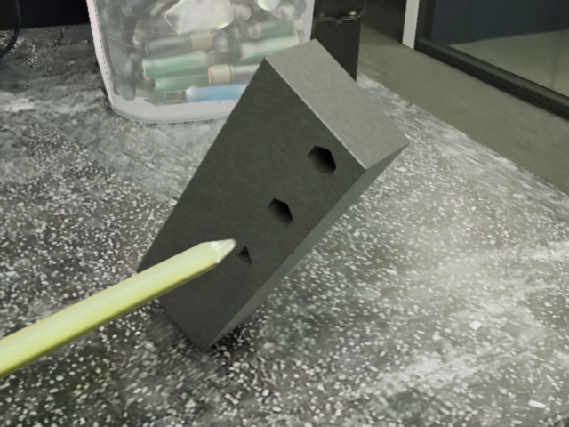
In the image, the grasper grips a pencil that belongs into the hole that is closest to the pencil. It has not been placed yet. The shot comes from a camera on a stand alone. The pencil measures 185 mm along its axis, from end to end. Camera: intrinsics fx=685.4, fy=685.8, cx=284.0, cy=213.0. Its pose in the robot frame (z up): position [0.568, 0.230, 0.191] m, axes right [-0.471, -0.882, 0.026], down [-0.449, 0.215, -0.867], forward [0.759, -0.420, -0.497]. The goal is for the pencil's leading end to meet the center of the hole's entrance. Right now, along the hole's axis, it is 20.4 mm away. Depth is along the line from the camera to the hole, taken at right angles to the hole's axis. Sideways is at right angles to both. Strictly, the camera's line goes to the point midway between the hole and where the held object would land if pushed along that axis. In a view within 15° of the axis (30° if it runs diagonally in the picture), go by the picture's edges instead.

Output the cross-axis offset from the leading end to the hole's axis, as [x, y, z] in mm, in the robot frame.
[-1.2, -0.5, 1.7]
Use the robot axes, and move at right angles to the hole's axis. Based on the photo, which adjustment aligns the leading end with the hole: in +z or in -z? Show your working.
Move down in the image ≈ -0.3 mm, along [-0.63, -0.28, -0.73]
Move away from the camera ≈ -2.1 mm, along [0.67, 0.29, -0.68]
z: -0.3 × -0.73 + -2.1 × -0.68 = 1.6 mm
Answer: +z
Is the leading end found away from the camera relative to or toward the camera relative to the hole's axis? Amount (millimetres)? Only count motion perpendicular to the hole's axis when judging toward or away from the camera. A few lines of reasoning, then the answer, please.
Leading end at (234, 242), hole at (280, 213)
Gap along the axis ≈ 20.4 mm
Pushed straight in, it lands at (276, 216)
Its miss has a component of 4.4 px away from the camera
Scale that way ≈ 2.12 px/mm
Offset = 4.4 / 2.12 = 2.1 mm
Answer: Away, 2.1 mm
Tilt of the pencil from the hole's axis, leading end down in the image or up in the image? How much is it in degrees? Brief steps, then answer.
Leading end at (234, 242)
50 mm back along its center line: (95, 311)
If it were straight, that would be at (102, 322)
The difference has a component of 13.1 px up in the image
At about 3.95 px/mm, that's 13.1 / 3.95 = 3.3 mm
Its rear end leans asin(3.3 / 50) = 4° that way, so its leading end points down in the image
Answer: Down, 4°
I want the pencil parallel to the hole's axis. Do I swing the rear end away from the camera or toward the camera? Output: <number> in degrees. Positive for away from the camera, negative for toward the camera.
-1
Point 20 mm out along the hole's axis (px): (238, 238)
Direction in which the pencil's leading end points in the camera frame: [0.66, -0.32, 0.68]
